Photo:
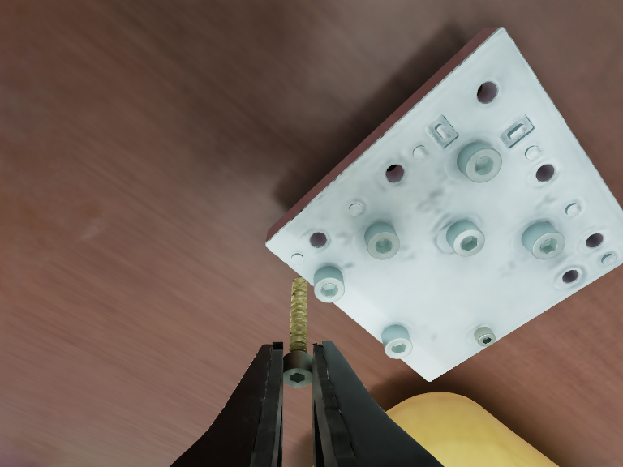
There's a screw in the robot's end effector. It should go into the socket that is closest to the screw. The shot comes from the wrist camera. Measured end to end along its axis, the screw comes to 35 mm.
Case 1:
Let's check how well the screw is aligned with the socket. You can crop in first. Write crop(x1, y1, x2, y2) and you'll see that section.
crop(190, 170, 370, 350)
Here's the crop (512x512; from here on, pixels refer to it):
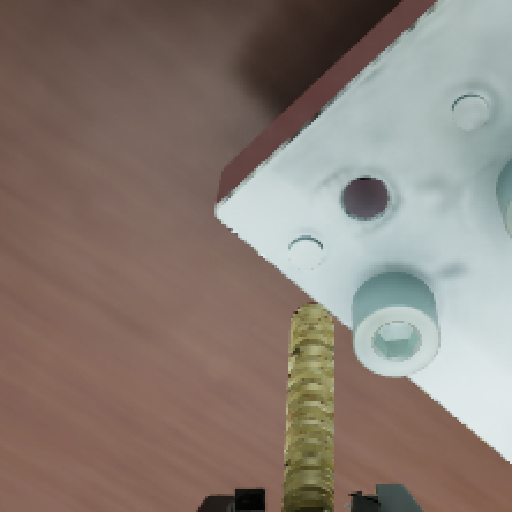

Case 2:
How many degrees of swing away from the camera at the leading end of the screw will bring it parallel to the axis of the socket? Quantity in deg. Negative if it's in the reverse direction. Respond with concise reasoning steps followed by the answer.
If it were straight, the screw would be seen about 35° from end-on
It's seen about 43° from end-on
Its rear end leans 43 - 35 = 8° away from the camera, so its leading end points toward the camera
=> 8

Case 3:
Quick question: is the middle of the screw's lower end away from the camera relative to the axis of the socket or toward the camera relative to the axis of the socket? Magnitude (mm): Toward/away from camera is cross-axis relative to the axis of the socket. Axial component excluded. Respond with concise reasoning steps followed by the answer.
Leading end at (312, 314), socket at (365, 198)
Gap along the axis ≈ 30.5 mm
Pushed straight in, it lands at (315, 187)
Its miss has a component of 12.0 px toward the camera
Scale that way ≈ 6.32 px/mm
Offset = 12.0 / 6.32 = 1.9 mm
=> 1.9 mm toward

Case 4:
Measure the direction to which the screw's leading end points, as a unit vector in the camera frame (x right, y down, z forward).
[-0.01, -0.58, 0.81]

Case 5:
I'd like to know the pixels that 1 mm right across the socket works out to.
7.2
